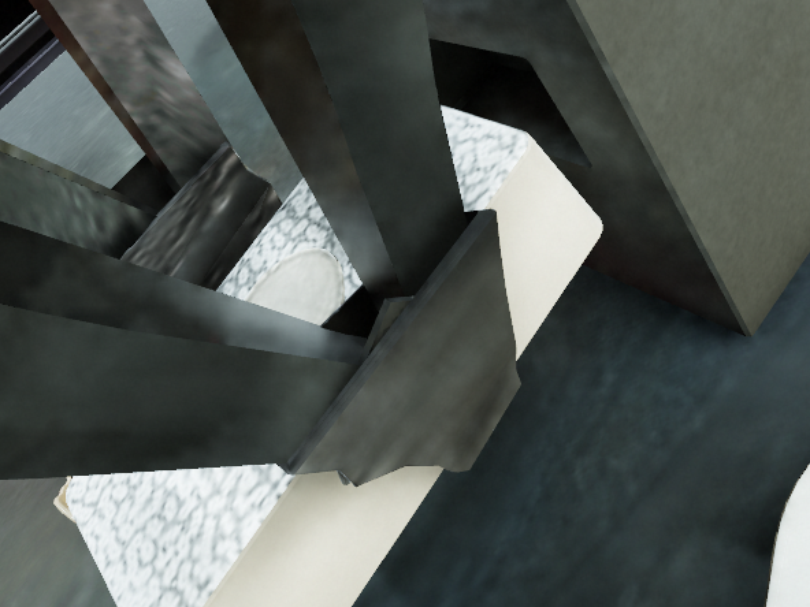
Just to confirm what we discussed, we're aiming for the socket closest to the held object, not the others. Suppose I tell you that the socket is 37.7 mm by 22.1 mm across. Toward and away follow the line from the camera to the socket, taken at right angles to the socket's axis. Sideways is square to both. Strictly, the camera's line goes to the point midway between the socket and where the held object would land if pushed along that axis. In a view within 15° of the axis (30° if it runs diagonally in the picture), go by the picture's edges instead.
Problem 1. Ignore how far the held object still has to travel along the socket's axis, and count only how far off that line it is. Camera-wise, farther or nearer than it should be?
Nearer

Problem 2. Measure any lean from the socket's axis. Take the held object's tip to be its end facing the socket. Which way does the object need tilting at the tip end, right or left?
Right

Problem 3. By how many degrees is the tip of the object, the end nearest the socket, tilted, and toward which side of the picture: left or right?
4° to the left

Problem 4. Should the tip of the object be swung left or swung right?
It should be swung right.

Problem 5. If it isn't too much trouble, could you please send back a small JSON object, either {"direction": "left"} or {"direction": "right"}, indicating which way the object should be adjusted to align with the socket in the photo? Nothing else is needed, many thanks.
{"direction": "left"}

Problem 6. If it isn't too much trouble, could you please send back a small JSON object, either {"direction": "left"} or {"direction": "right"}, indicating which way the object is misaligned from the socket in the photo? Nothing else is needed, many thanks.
{"direction": "right"}

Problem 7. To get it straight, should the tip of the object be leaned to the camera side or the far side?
Lean it 4° to the far side.

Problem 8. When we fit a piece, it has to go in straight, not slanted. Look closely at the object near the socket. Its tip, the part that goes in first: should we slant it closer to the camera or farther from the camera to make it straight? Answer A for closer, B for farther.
B

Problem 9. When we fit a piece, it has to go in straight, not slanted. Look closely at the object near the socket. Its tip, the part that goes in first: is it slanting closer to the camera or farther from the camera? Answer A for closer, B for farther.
A
